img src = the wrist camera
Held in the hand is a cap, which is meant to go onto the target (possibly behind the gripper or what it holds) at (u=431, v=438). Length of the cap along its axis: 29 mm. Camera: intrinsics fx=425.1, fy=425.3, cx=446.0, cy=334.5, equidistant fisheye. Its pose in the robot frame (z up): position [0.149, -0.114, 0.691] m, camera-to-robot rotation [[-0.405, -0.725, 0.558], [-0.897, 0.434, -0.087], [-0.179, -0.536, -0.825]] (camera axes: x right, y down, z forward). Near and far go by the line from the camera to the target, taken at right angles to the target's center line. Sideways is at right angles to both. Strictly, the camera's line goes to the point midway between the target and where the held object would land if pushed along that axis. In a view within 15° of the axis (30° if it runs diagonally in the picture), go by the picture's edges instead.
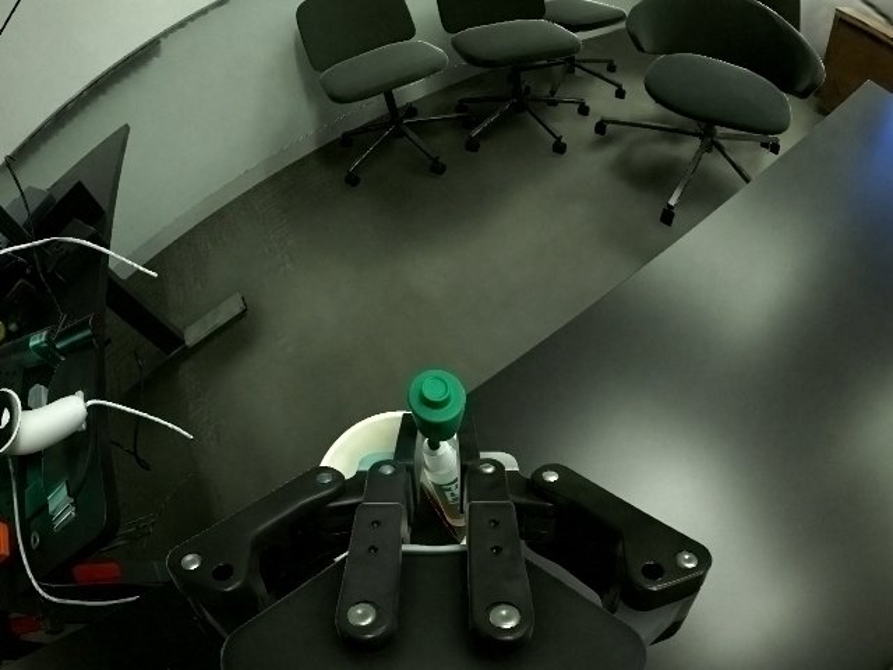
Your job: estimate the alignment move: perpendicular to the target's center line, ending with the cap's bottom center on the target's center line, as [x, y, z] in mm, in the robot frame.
[6.0, 6.2, 0.0]

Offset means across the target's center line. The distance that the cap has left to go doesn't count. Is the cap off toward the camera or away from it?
toward

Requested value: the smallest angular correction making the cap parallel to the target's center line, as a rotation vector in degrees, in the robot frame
[-9, 3, 0]

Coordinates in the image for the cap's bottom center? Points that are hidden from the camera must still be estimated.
(437, 421)

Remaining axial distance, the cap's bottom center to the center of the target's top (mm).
27.3 mm

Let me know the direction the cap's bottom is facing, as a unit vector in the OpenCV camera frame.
[0.01, 0.56, 0.83]

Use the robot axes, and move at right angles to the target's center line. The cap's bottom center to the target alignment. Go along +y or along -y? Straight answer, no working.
+y

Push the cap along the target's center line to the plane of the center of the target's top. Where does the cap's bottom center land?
(450, 444)

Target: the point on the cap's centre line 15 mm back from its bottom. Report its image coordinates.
(436, 404)

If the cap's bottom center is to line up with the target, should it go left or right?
Left

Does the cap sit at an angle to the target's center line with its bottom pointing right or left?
Left

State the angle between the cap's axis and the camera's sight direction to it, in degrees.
22 deg
